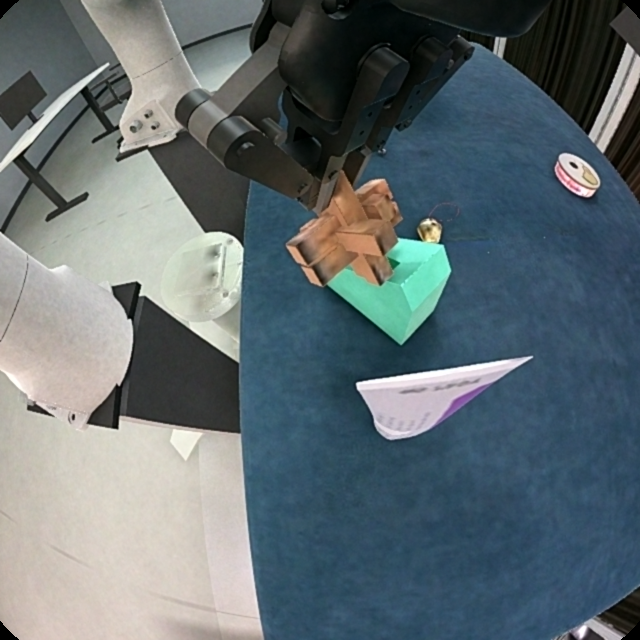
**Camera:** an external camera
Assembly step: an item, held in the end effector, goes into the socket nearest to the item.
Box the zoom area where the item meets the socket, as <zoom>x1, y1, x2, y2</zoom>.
<zoom>270, 180, 450, 360</zoom>
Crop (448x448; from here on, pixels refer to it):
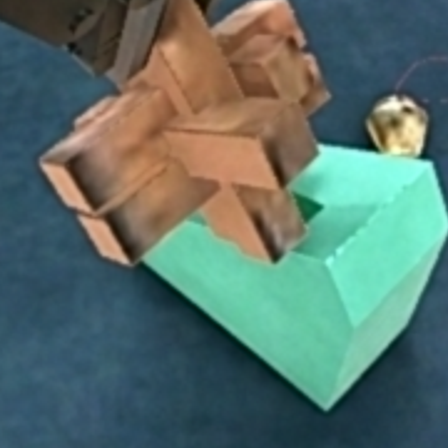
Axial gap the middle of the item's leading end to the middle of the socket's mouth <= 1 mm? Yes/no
Yes
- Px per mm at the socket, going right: 3.6
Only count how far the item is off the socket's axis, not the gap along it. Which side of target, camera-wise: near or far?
Near.
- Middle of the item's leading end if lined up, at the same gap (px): (275, 208)
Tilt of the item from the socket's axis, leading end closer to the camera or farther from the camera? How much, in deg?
Farther, 1°
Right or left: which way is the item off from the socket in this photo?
It's off to the left.
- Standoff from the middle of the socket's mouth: 0.3 mm
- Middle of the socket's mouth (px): (276, 209)
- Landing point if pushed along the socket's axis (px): (261, 237)
